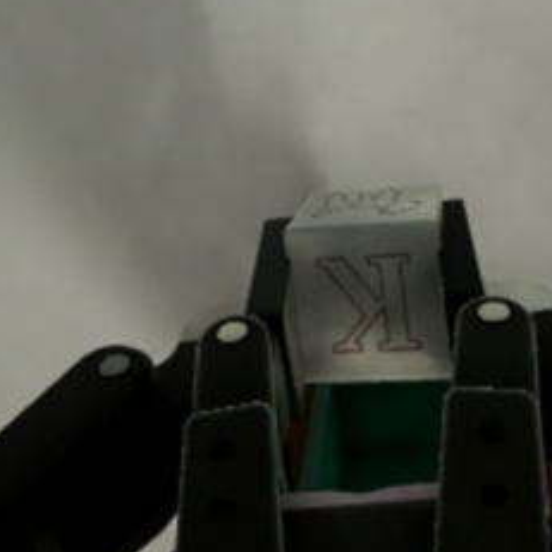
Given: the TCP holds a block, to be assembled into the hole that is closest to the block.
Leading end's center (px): (385, 348)
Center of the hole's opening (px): (400, 433)
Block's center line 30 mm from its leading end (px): (367, 204)
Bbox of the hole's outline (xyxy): [314, 379, 486, 496]
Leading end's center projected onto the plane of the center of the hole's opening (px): (392, 398)
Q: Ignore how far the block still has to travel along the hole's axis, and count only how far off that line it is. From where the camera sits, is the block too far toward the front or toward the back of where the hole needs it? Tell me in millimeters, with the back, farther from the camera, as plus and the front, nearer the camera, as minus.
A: +10.3 mm
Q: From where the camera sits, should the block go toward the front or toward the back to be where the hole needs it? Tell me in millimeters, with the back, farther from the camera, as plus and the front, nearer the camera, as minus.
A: -10.3 mm
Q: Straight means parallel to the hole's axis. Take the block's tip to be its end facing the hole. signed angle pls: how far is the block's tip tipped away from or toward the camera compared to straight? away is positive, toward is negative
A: -12°
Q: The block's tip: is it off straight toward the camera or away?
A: Toward, by 12°.
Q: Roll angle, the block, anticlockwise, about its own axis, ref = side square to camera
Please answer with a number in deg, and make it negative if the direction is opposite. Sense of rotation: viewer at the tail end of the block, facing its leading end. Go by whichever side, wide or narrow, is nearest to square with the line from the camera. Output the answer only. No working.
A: -9
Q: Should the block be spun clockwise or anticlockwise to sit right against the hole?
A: anticlockwise
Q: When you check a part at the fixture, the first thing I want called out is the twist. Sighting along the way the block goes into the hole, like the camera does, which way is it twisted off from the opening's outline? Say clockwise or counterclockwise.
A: clockwise
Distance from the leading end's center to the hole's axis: 10.3 mm
